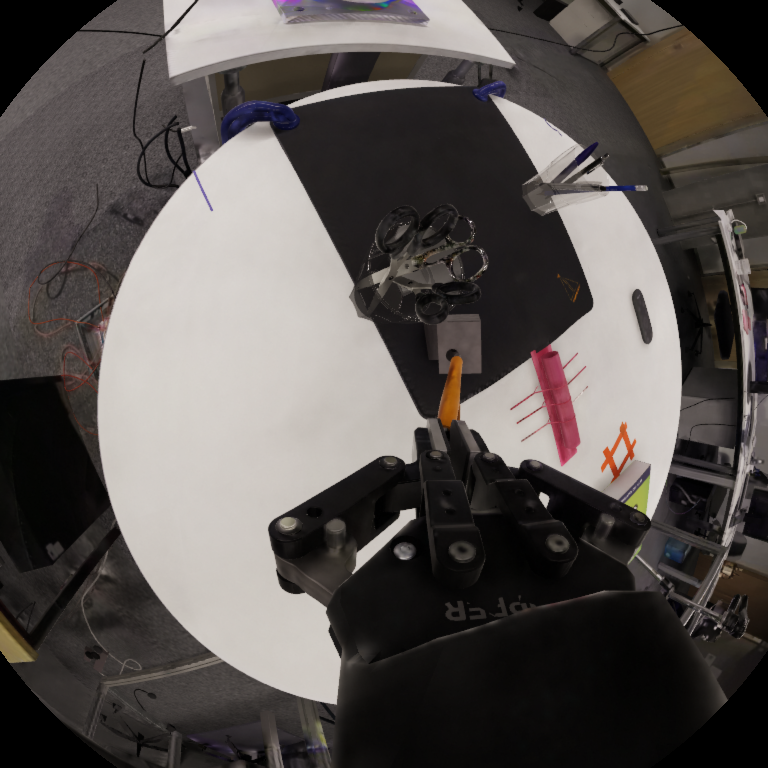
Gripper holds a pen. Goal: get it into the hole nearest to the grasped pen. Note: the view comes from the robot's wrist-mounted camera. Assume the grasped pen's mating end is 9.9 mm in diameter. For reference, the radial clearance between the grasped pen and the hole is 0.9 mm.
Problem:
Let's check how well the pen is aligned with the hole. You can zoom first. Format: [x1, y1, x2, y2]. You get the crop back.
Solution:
[400, 310, 500, 410]
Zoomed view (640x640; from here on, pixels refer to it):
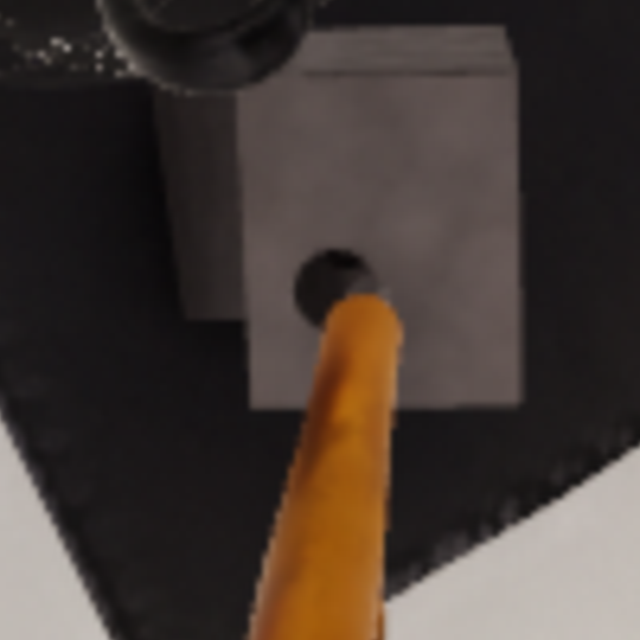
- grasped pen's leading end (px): [370, 280]
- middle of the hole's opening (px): [335, 291]
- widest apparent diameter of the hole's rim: 85 px
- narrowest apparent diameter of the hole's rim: 81 px
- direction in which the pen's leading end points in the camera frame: [0.26, -0.44, 0.86]
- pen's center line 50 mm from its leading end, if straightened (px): [357, 388]
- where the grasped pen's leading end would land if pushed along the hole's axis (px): [371, 276]
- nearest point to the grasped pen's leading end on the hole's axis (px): [334, 295]

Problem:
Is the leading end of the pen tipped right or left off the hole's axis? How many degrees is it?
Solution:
right, 1°

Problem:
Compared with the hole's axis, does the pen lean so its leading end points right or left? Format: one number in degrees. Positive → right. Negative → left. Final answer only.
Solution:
1

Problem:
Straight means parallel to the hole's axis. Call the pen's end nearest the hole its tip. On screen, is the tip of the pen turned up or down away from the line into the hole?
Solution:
up

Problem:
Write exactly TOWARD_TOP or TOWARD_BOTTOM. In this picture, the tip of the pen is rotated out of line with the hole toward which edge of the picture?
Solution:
TOWARD_TOP

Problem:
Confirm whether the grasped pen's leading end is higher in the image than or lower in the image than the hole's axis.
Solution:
higher
